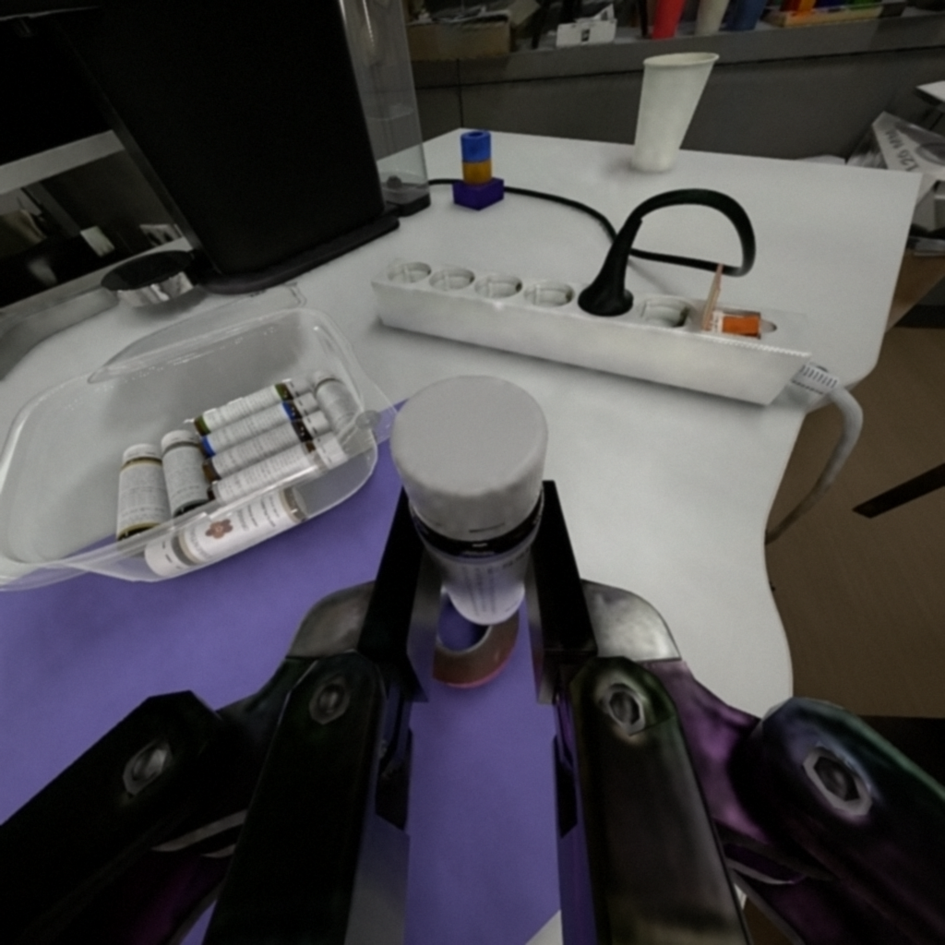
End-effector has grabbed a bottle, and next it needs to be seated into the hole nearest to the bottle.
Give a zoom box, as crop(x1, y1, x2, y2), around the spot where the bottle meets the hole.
crop(340, 380, 630, 670)
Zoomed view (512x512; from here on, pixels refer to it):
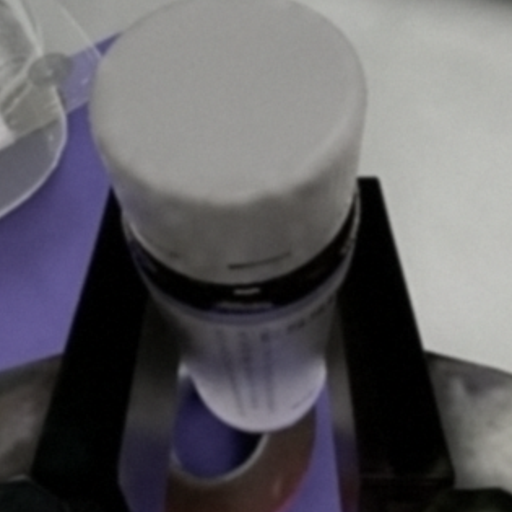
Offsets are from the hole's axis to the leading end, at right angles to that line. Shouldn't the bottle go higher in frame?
Yes
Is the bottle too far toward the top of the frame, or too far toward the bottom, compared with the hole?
Too far toward the bottom
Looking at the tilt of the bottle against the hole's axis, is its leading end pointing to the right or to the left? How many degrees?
0°
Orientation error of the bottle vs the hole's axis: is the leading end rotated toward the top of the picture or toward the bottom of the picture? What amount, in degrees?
0°
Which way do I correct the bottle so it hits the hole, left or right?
left
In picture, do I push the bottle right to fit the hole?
No
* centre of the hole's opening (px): (212, 415)
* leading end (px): (259, 366)
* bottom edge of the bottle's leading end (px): (261, 435)
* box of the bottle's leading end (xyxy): [196, 304, 323, 435]
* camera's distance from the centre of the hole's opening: 15.8 cm
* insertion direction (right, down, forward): [0.07, 0.56, 0.82]
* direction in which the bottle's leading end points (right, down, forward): [0.07, 0.56, 0.82]
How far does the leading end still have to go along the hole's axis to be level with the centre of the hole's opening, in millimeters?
Unclear when looking along the axis: probably 31 to 48 mm. A side view would help.
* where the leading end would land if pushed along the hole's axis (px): (265, 417)
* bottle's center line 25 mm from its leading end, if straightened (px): (253, 318)
